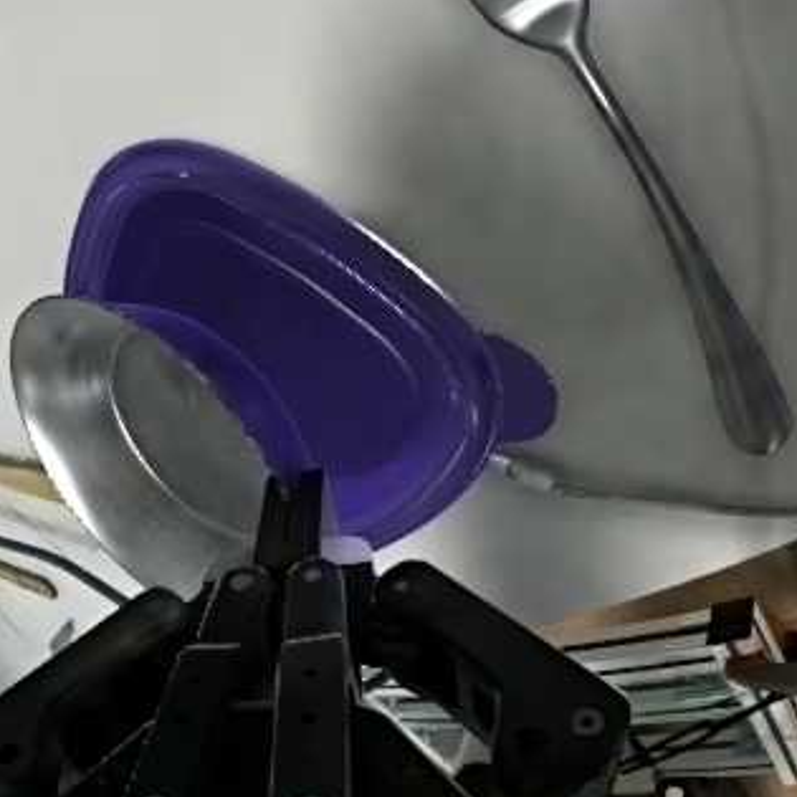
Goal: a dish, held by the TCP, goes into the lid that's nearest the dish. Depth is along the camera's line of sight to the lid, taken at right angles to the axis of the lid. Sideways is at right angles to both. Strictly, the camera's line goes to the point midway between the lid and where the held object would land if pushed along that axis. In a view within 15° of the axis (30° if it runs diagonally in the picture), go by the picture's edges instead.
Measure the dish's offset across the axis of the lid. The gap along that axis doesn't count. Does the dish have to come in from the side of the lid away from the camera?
No
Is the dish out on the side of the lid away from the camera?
No
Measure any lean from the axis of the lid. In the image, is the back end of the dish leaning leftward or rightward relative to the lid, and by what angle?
Leftward, 10.7°
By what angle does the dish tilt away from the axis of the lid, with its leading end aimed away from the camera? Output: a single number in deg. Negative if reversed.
0.0
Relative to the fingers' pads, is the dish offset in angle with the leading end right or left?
right
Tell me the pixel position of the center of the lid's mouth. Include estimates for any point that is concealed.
(236, 397)
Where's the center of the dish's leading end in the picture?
(202, 437)
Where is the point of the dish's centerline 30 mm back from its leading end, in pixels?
(139, 487)
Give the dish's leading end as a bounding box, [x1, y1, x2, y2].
[105, 307, 320, 550]
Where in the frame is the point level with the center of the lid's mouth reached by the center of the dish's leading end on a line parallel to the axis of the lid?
(241, 388)
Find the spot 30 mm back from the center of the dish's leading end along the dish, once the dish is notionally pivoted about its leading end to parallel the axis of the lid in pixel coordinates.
(151, 500)
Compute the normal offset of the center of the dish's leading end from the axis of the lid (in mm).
6.4 mm
